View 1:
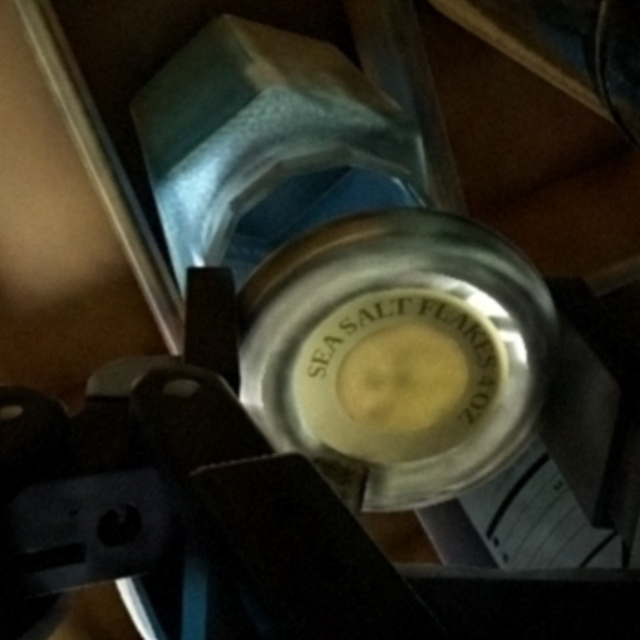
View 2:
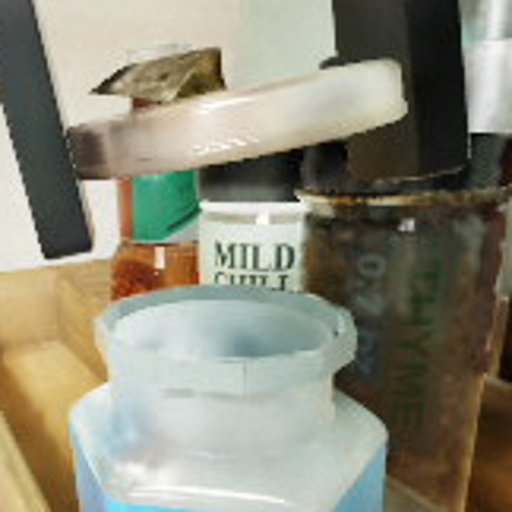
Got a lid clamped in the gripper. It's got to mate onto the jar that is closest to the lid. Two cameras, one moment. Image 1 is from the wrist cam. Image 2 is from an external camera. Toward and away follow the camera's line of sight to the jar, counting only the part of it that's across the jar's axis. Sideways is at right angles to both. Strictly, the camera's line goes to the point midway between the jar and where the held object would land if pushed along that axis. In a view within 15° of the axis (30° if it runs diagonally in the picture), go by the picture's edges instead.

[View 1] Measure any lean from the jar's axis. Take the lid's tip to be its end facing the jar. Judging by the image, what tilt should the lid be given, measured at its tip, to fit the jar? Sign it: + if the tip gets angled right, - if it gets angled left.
-9°

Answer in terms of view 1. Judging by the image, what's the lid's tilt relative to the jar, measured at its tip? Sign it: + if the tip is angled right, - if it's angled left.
9°

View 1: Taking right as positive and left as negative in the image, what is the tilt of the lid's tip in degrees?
9°
